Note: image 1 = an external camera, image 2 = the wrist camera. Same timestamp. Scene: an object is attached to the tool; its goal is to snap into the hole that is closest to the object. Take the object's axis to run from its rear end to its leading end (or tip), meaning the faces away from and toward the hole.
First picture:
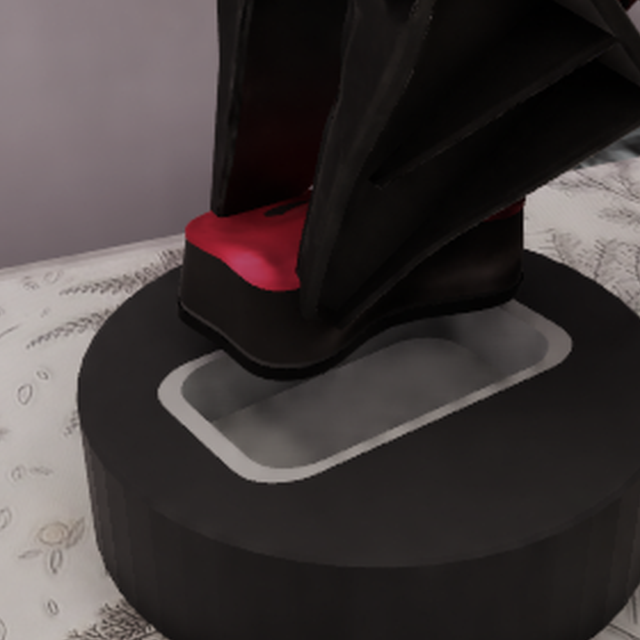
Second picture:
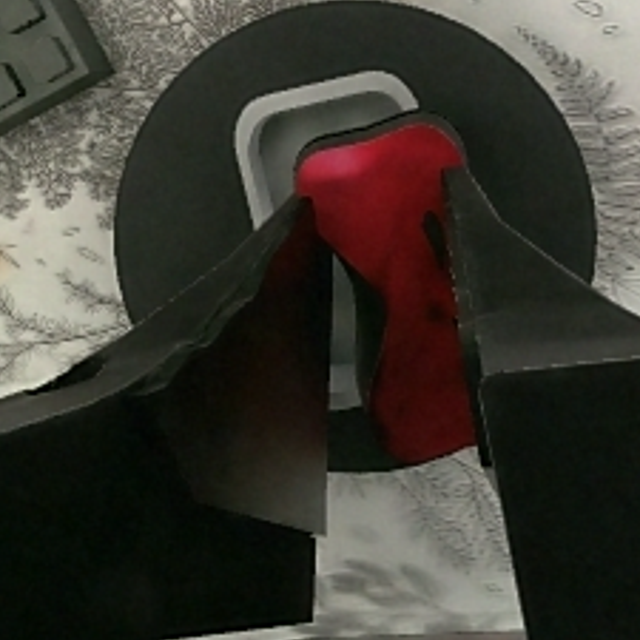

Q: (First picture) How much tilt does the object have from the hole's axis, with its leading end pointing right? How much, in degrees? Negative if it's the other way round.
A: -5
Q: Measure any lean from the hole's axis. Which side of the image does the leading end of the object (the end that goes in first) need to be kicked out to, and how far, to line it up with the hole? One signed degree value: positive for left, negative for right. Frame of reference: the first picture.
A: -5°
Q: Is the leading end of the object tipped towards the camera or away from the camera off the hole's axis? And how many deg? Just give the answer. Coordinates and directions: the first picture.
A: towards, 2°
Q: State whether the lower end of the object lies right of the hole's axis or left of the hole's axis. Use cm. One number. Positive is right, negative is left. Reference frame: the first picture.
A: -0.3
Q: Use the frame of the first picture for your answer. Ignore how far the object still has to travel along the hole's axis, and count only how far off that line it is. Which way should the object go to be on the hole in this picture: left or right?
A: right
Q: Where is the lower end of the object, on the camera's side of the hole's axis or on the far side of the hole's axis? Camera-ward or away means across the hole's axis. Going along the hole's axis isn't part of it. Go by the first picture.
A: far side
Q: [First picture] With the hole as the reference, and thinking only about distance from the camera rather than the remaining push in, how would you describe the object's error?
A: Further from the camera than the target
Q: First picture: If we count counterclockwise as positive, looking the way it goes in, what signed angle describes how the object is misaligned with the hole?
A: 3°
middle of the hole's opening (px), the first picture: (364, 365)
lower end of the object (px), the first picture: (350, 299)
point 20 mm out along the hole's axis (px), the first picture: (364, 288)
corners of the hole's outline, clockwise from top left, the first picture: (163, 381), (437, 268), (569, 349), (275, 482)
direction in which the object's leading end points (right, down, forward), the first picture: [0.01, 0.83, 0.56]
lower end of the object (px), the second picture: (407, 265)
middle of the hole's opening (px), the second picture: (353, 245)
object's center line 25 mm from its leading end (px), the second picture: (415, 309)
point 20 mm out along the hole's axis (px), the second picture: (352, 266)
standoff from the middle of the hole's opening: 0.9 cm
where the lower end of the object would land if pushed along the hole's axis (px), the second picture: (405, 256)
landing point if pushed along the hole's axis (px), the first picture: (350, 331)
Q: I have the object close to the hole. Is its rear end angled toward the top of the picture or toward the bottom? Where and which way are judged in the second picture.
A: Bottom
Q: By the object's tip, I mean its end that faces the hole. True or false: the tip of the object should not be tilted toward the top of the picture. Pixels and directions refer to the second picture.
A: True
